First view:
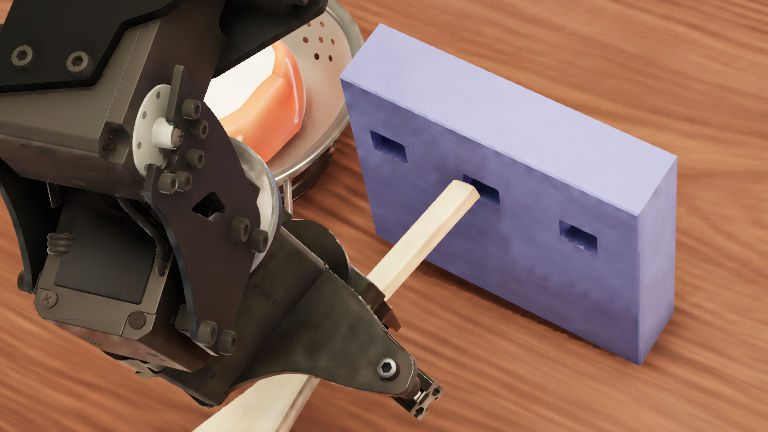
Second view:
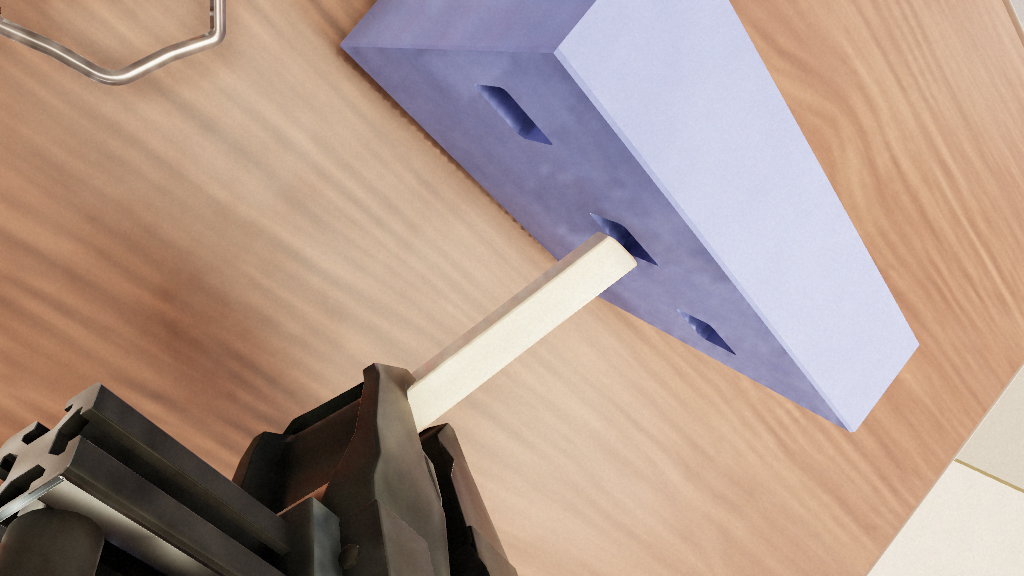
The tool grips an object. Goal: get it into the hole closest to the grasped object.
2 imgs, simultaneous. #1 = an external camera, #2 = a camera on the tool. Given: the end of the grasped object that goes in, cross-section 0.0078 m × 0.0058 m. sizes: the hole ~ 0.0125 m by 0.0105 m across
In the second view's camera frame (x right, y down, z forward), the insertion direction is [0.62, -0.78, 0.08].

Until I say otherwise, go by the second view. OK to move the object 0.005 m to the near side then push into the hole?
Not yet. That move goes the wrong way. Swing the object's rear end 13° right, pivoting on its leading end. Turn it 14° clockwise, as seen from its rear end. Move the object 0.005 m to the far side. Then push it straight in.
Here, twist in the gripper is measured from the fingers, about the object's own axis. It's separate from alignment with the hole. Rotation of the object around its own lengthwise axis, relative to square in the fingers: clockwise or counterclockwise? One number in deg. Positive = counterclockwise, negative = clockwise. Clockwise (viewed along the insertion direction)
15
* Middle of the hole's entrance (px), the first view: (481, 191)
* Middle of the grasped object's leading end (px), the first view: (469, 186)
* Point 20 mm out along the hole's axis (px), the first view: (445, 242)
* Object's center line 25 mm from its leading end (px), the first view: (412, 248)
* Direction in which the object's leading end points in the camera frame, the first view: [0.66, -0.73, 0.20]
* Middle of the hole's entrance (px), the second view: (623, 239)
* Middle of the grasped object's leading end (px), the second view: (621, 245)
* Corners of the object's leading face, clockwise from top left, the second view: (604, 226), (617, 230), (639, 264), (626, 258)
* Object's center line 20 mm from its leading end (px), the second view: (532, 316)
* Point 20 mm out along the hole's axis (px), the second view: (555, 325)
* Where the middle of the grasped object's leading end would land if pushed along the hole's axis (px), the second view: (629, 235)
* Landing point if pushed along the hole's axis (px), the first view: (473, 180)
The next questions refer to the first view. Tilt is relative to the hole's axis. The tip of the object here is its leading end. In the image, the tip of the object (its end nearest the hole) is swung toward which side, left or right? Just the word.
right
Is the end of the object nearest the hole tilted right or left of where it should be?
right
